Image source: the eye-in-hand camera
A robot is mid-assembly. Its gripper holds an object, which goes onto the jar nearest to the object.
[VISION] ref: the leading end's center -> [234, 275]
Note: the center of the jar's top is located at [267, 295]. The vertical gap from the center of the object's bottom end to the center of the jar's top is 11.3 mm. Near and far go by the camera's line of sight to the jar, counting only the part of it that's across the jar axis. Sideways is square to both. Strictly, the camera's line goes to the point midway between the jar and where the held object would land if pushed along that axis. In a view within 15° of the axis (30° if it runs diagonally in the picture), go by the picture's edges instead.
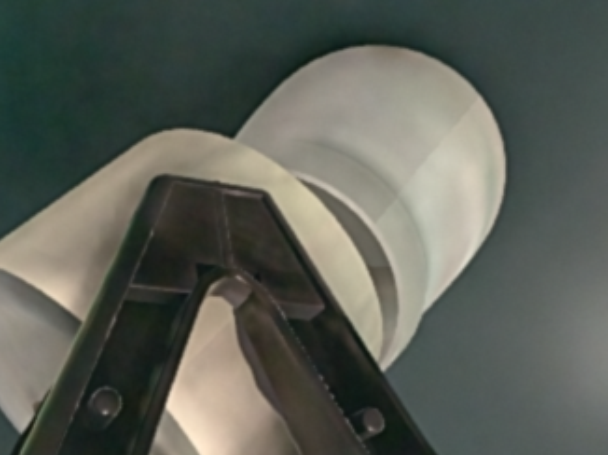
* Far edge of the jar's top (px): [196, 370]
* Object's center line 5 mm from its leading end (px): [214, 294]
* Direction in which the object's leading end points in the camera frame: [0.64, -0.57, 0.51]
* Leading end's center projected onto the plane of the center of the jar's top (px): [259, 249]
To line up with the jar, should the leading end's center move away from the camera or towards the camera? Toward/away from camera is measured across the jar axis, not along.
Away
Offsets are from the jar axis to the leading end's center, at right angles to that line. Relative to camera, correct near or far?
Far
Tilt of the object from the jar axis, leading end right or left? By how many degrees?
Right, 2.5°
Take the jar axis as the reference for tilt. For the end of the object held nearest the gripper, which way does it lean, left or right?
left
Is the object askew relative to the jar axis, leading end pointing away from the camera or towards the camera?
Towards
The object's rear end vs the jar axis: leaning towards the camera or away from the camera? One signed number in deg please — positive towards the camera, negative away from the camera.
-23.1
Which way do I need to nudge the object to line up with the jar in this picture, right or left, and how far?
Right, 6.2 mm
